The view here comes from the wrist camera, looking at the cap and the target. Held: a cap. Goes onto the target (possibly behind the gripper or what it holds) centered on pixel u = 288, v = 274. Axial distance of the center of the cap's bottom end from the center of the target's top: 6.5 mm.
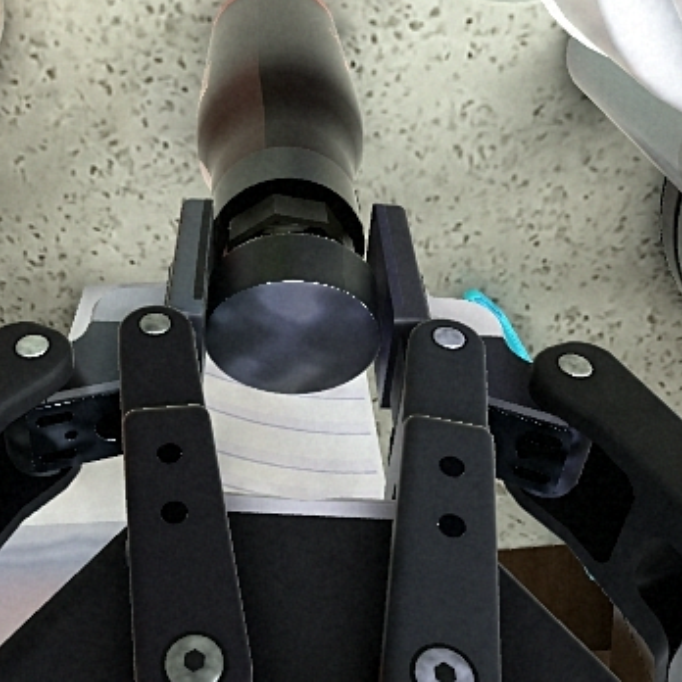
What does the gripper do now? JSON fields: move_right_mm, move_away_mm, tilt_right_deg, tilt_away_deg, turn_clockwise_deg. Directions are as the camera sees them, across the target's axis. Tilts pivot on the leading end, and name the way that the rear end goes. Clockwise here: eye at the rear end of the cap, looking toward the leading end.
{"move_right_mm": -0.5, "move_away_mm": 0.0, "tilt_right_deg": 3, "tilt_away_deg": -15, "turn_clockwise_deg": 0}
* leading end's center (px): [291, 291]
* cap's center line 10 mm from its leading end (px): [291, 332]
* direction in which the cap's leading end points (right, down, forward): [0.04, -0.67, 0.74]
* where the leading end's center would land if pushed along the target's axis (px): [290, 274]
